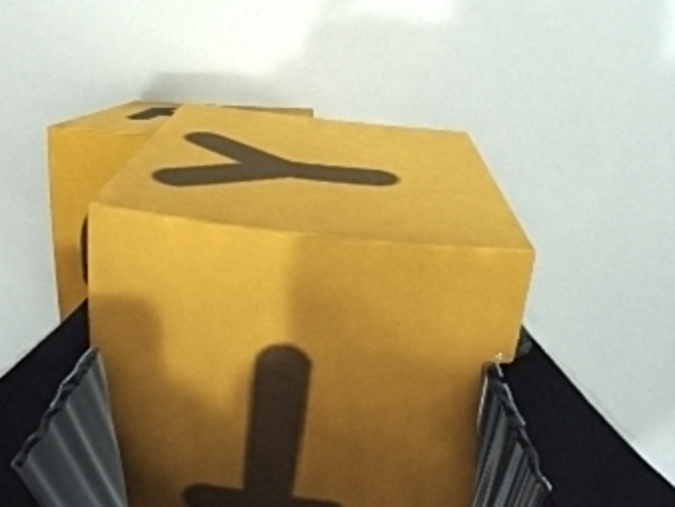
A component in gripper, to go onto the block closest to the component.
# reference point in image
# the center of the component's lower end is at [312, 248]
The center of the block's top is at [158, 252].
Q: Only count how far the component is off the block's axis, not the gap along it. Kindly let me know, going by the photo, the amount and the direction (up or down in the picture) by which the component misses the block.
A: Up, 7 mm
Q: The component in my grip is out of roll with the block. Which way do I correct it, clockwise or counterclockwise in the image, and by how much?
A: Counterclockwise, by 6°.
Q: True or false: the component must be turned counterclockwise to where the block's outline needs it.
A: True
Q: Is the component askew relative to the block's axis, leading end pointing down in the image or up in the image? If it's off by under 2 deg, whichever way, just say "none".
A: up
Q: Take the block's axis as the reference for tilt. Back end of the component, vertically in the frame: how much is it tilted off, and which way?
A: 6°, down
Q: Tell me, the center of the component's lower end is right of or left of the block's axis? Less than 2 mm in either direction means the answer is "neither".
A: right
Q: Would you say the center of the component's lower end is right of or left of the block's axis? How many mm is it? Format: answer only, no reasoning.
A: right, 33 mm
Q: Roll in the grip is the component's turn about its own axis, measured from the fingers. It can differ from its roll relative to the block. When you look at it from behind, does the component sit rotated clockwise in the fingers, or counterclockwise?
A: clockwise
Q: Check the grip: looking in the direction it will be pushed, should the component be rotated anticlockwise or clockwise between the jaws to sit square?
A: It should be rotated anticlockwise between the jaws.
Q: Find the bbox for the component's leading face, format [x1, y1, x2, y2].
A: [174, 101, 468, 368]
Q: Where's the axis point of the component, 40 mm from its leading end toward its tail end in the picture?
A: [297, 373]
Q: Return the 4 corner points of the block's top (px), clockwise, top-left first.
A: [45, 125], [276, 140], [280, 372], [60, 341]
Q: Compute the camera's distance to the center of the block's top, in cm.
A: 15.3 cm
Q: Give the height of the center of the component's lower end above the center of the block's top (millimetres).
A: 10 mm
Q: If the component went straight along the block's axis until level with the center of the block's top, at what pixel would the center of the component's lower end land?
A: [320, 232]
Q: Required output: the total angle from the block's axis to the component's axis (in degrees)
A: 8 deg
